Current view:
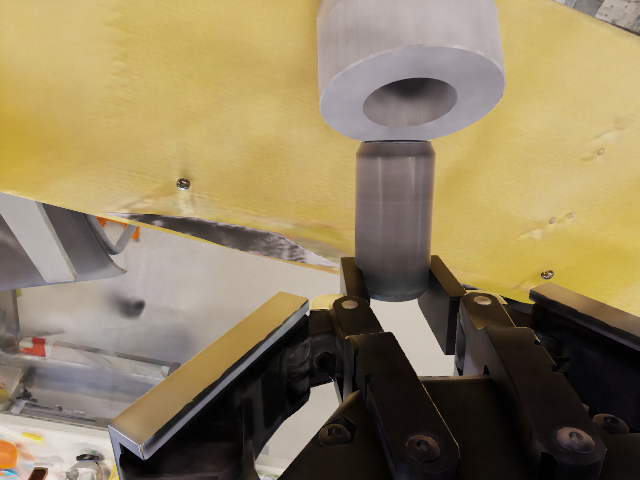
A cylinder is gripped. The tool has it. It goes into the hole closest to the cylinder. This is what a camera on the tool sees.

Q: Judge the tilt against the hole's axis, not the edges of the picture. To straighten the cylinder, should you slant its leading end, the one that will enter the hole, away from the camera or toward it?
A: away
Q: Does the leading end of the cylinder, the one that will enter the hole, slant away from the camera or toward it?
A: toward
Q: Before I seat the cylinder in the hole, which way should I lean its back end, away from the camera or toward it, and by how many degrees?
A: Toward the camera, by 28 degrees.
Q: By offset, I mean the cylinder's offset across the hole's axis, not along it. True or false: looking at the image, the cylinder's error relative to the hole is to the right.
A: False
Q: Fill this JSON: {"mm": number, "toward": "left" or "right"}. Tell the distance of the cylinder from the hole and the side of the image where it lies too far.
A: {"mm": 6, "toward": "left"}
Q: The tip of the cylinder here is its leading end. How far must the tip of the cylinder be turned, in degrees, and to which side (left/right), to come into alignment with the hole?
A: 6 degrees, left
